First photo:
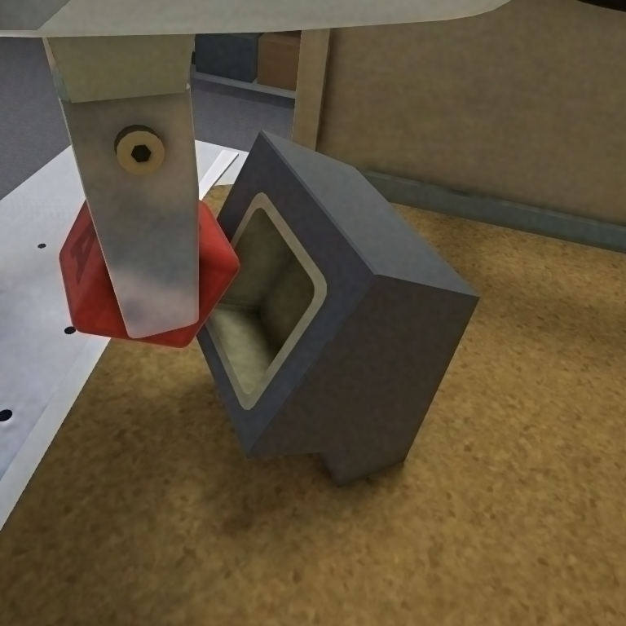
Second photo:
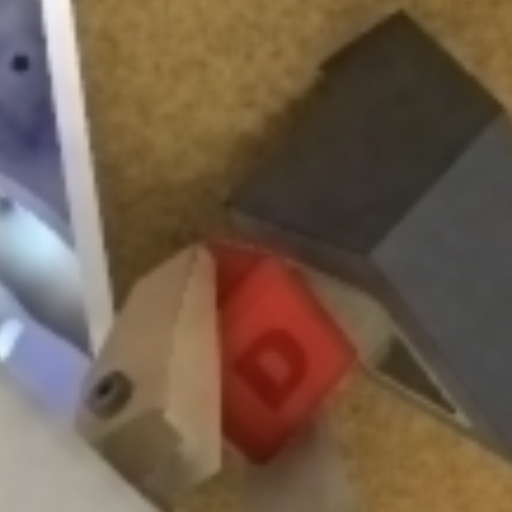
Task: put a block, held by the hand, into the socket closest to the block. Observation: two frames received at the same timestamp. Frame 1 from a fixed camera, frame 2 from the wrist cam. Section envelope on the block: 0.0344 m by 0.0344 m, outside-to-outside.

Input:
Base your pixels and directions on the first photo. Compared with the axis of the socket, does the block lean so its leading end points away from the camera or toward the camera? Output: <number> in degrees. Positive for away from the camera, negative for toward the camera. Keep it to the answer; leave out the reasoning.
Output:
3
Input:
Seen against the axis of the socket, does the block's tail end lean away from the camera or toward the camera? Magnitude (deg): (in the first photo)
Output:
toward, 3 degrees
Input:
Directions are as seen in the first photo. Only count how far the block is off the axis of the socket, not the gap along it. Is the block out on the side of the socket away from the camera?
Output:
Yes
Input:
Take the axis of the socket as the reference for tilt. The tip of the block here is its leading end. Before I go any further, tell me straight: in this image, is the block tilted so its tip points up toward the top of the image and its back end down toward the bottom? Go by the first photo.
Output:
No
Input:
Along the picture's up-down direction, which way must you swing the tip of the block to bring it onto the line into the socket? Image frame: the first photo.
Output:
Upward
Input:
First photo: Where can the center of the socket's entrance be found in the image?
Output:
(253, 298)
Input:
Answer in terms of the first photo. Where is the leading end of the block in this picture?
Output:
(199, 275)
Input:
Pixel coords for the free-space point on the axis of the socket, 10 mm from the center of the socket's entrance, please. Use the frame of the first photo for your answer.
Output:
(222, 294)
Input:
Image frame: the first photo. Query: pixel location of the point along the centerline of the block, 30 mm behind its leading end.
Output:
(102, 248)
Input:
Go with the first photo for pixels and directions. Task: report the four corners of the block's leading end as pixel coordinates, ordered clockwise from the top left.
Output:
(209, 203), (246, 266), (189, 351), (162, 282)
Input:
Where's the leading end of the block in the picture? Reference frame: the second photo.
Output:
(284, 291)
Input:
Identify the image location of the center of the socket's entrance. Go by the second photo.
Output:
(370, 338)
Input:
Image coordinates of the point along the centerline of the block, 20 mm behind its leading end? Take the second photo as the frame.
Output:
(225, 357)
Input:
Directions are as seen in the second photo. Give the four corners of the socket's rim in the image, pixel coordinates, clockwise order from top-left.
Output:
(282, 261), (372, 302), (462, 419), (368, 366)
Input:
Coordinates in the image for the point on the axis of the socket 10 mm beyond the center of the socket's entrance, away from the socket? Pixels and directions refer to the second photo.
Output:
(340, 370)
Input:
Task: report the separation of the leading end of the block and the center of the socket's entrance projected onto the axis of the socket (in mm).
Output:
6 mm
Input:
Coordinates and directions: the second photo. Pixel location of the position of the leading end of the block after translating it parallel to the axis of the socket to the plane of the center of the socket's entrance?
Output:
(304, 271)
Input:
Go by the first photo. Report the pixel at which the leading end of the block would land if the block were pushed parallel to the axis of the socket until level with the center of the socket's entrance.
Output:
(218, 278)
